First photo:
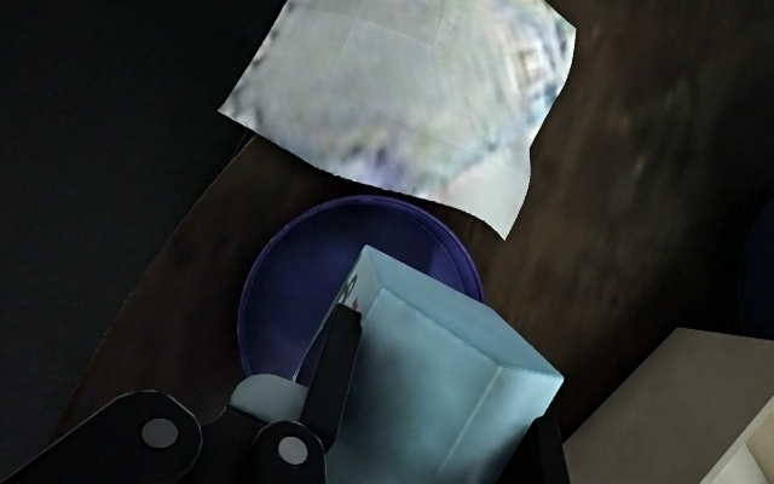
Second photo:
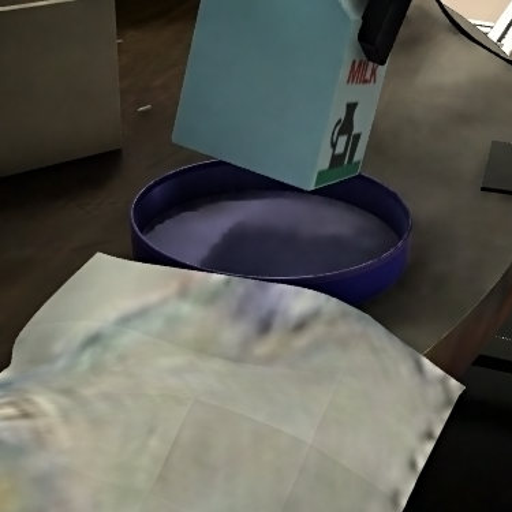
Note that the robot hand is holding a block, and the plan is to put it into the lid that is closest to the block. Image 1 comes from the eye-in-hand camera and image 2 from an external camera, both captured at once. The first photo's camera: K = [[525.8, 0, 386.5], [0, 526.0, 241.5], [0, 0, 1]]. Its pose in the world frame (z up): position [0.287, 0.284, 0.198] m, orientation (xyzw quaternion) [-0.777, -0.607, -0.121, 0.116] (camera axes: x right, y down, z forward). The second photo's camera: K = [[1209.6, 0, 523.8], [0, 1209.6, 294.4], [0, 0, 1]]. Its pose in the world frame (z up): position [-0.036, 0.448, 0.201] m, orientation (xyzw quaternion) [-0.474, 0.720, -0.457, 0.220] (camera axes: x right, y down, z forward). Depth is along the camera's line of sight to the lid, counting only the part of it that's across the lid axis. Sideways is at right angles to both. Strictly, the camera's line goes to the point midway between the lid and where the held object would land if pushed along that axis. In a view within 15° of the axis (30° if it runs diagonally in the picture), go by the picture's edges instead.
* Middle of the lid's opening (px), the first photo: [372, 324]
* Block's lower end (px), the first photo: [393, 342]
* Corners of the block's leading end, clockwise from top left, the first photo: [364, 242], [493, 308], [420, 436], [292, 376]
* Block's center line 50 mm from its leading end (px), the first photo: [412, 414]
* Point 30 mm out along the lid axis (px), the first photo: [402, 335]
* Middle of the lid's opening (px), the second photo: [274, 211]
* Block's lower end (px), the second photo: [269, 159]
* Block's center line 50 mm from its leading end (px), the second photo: [308, 14]
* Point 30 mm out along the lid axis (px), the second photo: [275, 129]
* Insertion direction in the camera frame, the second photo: [-0.12, 0.87, 0.49]
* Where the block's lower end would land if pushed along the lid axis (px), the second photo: [268, 206]
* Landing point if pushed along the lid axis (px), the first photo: [377, 335]
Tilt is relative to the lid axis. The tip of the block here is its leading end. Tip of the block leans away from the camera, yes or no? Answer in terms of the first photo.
Yes
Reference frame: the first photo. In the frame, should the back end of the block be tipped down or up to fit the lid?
up
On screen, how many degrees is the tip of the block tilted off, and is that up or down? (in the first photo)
15.5°, up
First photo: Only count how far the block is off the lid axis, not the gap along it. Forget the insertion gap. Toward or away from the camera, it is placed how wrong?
Too far away from the camera
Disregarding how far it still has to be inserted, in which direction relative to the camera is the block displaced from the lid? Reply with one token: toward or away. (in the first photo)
away
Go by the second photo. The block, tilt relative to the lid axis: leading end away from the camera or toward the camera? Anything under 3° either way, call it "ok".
Toward
